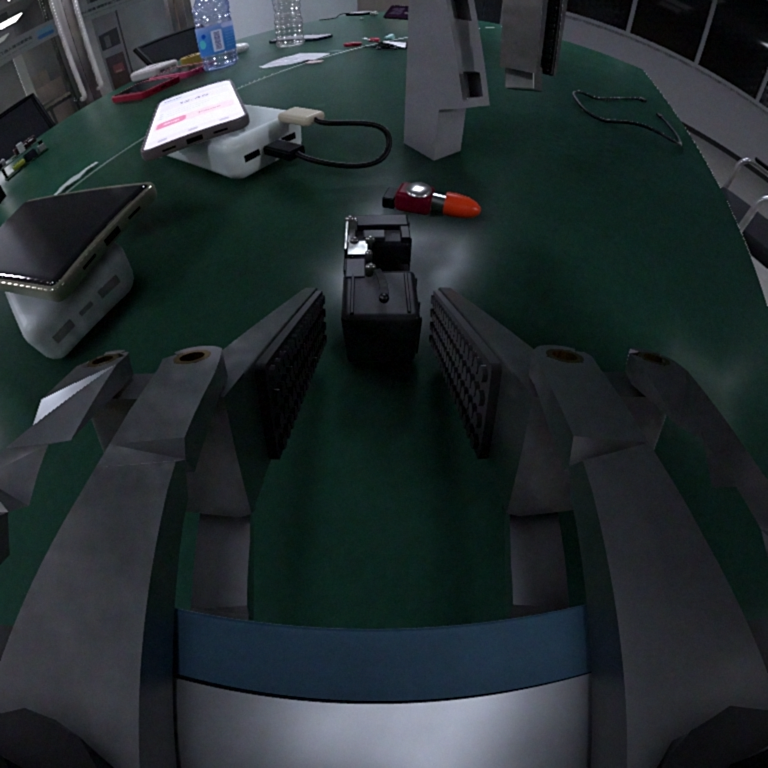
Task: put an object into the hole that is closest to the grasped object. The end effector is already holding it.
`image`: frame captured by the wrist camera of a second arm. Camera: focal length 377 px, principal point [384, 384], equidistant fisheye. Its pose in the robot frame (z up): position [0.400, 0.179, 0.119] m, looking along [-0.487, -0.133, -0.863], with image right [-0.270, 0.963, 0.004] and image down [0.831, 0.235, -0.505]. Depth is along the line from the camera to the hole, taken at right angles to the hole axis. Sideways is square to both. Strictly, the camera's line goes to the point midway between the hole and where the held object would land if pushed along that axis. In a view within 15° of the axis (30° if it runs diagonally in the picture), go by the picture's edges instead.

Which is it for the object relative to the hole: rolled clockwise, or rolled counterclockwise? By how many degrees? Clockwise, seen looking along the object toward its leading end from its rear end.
5.2 deg clockwise
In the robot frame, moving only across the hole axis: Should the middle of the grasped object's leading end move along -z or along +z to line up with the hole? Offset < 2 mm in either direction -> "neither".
-z
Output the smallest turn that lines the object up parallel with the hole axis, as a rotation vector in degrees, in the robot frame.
[4, 0, -4]
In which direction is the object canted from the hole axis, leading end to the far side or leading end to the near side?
Near side
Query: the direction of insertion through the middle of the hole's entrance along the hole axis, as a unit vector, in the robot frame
[-0.45, -0.83, -0.33]
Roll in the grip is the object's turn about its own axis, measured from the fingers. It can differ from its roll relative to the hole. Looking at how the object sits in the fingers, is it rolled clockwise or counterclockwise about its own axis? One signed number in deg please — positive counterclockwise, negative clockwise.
-4.5
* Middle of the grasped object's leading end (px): [510, 76]
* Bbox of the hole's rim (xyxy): [462, 71, 483, 98]
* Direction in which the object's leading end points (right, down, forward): [-0.74, -0.40, 0.54]
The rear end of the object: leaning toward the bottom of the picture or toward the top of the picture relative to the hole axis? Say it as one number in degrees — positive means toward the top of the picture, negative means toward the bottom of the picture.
-3.4
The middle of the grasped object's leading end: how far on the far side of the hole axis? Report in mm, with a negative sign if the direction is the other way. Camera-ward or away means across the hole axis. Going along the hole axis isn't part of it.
-5.1
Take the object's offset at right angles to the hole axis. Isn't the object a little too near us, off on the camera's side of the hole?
Yes
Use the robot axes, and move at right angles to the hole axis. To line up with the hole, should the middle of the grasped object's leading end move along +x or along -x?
-x
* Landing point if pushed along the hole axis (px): [468, 79]
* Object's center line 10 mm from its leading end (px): [526, 77]
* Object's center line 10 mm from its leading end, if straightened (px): [525, 76]
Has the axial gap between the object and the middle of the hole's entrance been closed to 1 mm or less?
No
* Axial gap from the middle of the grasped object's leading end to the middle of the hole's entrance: 30.0 mm
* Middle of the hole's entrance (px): [473, 84]
